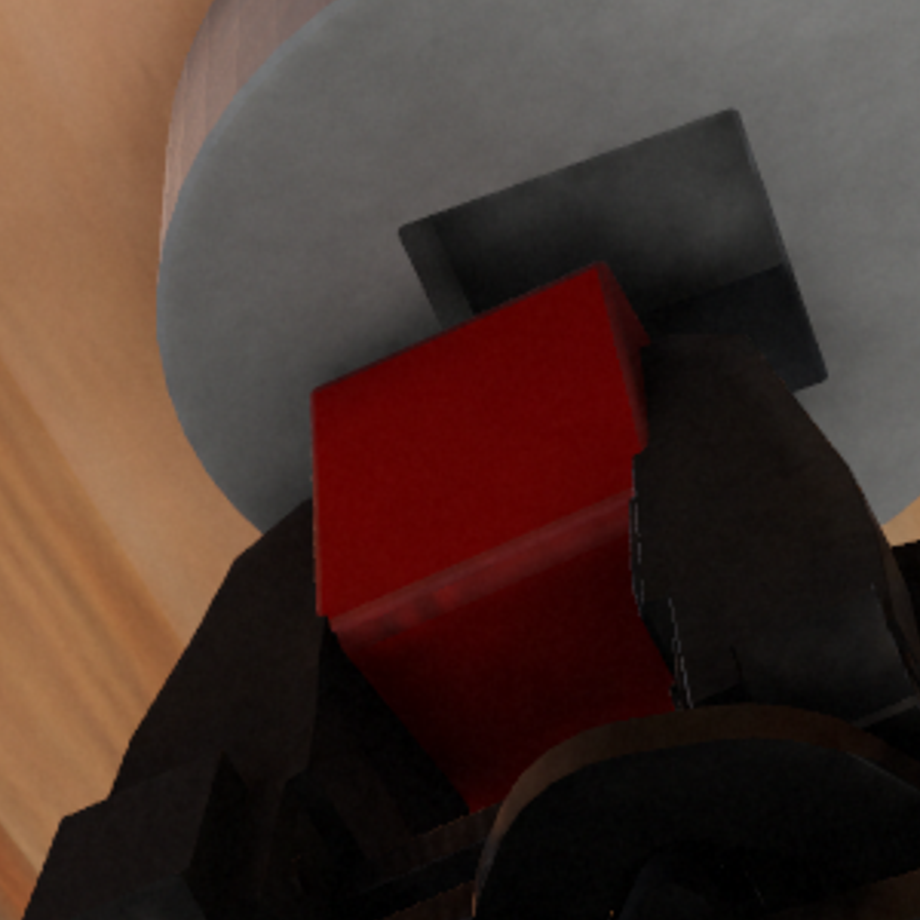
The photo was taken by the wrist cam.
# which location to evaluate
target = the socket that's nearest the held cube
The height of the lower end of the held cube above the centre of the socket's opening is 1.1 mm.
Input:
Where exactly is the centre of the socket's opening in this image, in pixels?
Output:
[622, 306]

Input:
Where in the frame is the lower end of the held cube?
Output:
[524, 429]

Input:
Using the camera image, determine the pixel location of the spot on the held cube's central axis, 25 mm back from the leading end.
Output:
[562, 650]

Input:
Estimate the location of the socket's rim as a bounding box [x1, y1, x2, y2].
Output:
[394, 105, 830, 489]

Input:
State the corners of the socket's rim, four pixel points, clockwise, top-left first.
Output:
[394, 227], [737, 105], [830, 379], [517, 489]

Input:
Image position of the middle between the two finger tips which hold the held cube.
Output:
[546, 524]

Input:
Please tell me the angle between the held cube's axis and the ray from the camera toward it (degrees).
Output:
43 degrees

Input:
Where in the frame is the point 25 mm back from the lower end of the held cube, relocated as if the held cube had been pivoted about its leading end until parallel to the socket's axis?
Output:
[563, 647]

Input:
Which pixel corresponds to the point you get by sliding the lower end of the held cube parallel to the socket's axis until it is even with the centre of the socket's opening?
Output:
[522, 420]

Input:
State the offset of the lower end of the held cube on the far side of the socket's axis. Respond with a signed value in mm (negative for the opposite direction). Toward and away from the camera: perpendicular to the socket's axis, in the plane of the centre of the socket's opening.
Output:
+10.2

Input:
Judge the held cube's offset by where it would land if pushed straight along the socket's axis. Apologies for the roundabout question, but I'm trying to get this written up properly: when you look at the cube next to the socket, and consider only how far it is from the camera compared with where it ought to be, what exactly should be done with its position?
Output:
Move it closer to the camera

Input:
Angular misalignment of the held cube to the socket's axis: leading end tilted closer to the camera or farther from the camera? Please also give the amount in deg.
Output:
closer, 1 degree

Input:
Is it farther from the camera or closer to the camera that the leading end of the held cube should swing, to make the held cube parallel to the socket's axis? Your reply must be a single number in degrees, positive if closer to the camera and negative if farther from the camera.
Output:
-1

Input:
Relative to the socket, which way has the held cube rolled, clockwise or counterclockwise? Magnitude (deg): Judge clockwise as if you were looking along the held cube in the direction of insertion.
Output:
counterclockwise, 6 degrees

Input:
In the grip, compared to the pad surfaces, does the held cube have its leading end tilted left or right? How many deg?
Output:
left, 1 degree

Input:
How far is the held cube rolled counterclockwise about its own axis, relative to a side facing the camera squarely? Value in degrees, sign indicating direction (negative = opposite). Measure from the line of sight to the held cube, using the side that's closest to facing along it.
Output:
+17

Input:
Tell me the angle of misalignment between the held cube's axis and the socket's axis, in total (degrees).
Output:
1 degree
